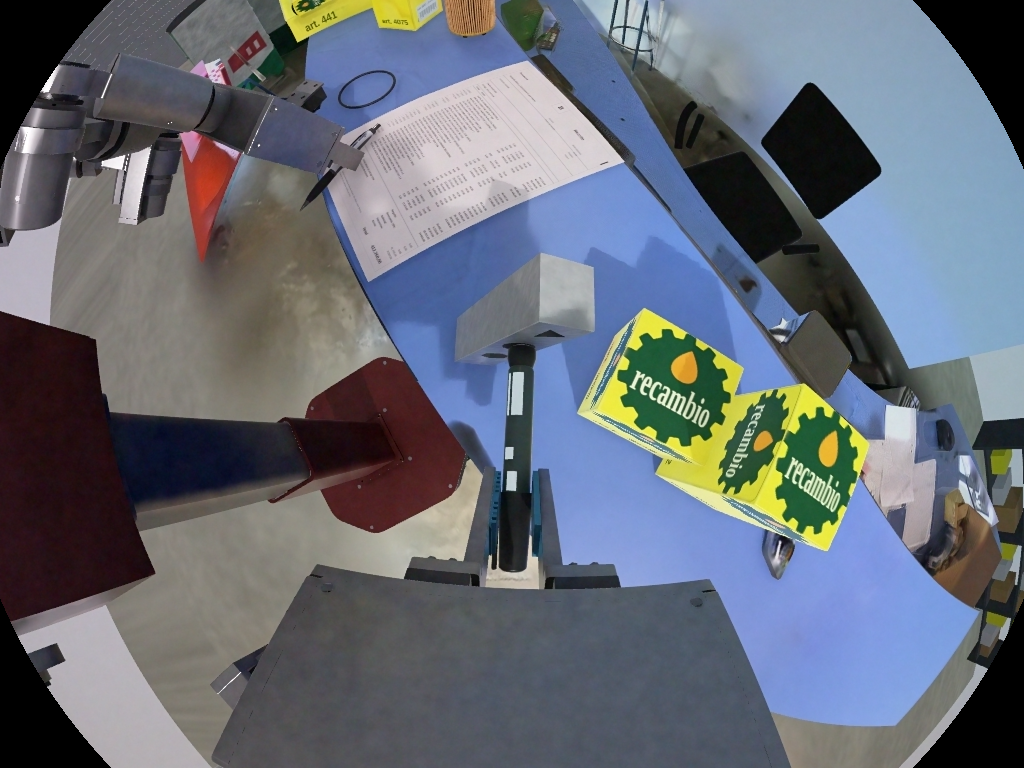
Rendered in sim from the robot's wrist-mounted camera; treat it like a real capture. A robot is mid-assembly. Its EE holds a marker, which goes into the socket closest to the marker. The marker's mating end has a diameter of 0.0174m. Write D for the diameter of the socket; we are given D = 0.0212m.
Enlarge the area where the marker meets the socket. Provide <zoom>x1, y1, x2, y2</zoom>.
<zoom>460, 320, 610, 470</zoom>
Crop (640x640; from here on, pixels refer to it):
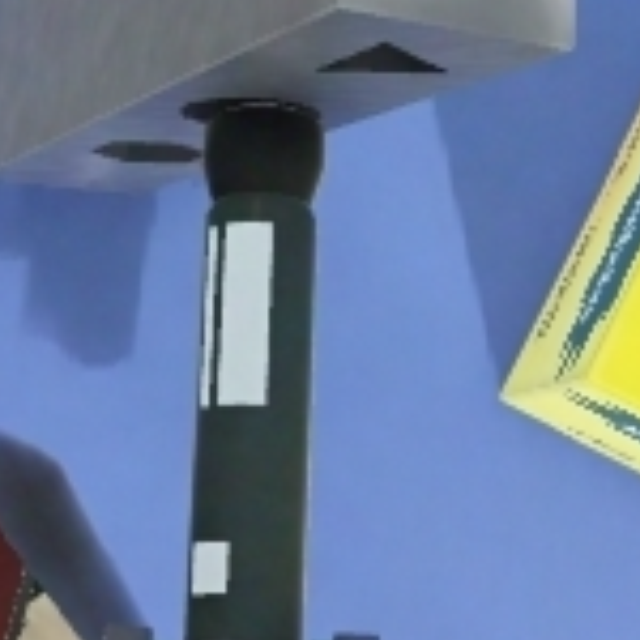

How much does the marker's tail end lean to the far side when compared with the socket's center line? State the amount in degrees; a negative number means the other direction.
-10

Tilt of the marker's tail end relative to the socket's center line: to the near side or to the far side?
near side

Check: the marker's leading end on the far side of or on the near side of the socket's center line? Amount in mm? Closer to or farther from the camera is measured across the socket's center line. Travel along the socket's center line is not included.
Unclear from this view: somewhere between 12 mm to the near side and 1 mm to the far side. I'd look again from closer, or from another side.

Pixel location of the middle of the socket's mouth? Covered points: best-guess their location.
(250, 113)

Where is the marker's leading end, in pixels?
(265, 118)

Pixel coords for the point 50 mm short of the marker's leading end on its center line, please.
(251, 462)

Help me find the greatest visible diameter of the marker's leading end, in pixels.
113 px

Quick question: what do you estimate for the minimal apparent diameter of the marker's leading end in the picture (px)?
41 px

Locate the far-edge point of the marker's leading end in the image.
(264, 139)

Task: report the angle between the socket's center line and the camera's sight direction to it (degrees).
78°

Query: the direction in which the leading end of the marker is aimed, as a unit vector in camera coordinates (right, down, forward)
[0.04, -0.96, 0.28]

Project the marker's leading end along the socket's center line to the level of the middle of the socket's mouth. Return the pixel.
(265, 108)
